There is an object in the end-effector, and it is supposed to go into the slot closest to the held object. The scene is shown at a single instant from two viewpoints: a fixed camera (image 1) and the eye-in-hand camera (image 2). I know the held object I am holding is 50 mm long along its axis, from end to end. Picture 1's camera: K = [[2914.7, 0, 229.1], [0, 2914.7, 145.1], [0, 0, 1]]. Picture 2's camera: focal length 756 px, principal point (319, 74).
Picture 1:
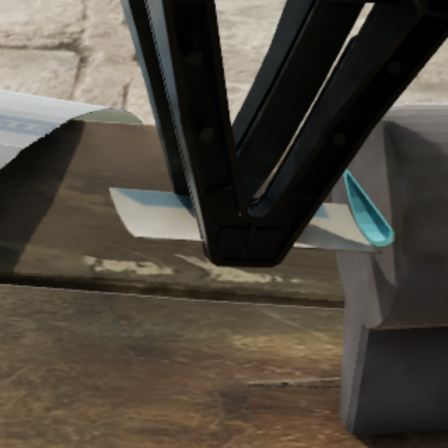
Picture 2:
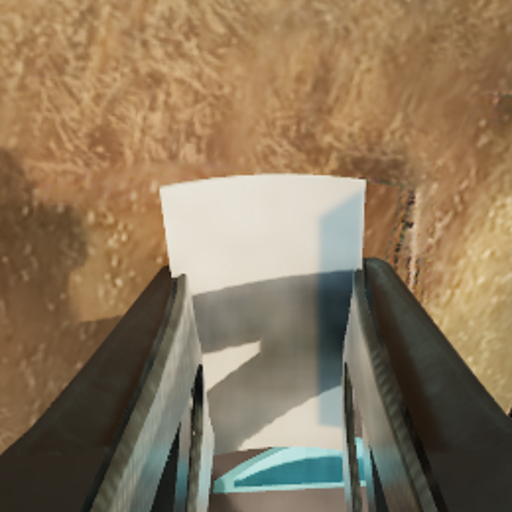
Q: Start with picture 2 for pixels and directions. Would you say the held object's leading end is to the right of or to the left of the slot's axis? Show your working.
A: Leading end at (275, 450), slot at (328, 460)
Gap along the axis ≈ 3.2 mm
Pushed straight in, it lands at (275, 465)
Its miss has a component of 53.1 px left
Scale that way ≈ 6.8 px/mm
Offset = 53.1 / 6.8 = 7.8 mm
So: Left
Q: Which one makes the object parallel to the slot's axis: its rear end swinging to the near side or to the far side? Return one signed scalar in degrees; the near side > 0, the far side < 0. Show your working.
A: If it were straight, the object would be seen about 39° from end-on
It's seen about 32° from end-on
Its rear end leans 39 - 32 = 7° to the near side, so its leading end points to the far side
So: -7
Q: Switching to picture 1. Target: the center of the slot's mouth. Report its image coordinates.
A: (366, 217)
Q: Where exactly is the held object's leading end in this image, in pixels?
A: (363, 232)
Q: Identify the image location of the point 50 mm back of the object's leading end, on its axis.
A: (122, 215)
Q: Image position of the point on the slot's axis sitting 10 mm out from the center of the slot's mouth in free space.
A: (319, 218)
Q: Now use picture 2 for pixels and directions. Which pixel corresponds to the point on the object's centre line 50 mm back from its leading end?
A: (263, 179)
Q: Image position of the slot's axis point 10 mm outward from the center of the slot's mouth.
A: (329, 411)
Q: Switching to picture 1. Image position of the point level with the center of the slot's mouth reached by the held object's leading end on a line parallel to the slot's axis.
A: (378, 231)
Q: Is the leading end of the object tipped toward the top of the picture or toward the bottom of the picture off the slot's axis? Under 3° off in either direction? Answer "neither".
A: Down
